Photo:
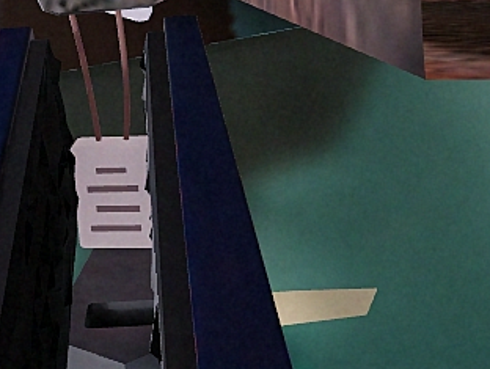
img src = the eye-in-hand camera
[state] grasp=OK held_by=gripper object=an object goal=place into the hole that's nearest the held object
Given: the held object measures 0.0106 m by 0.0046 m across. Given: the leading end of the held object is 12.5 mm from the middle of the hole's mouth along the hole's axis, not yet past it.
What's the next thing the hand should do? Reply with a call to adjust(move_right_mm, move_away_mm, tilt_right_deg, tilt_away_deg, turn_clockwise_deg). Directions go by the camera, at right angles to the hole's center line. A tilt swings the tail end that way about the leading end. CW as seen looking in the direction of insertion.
adjust(0.1, 2.1, 0, 0, -6)
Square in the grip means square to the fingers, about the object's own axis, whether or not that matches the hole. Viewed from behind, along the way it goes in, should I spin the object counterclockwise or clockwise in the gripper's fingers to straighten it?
counterclockwise
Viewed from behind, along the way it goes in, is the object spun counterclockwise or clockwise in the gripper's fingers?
clockwise
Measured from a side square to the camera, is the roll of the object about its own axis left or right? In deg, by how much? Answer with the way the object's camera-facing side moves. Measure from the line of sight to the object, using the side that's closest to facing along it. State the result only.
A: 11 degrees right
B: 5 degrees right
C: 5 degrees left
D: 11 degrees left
D
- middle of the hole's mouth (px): (127, 313)
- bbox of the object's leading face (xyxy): [79, 233, 160, 249]
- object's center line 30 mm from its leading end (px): (102, 22)
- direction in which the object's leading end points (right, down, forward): [0.07, 0.96, 0.26]
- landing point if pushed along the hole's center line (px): (128, 321)
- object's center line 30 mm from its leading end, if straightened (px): (100, 22)
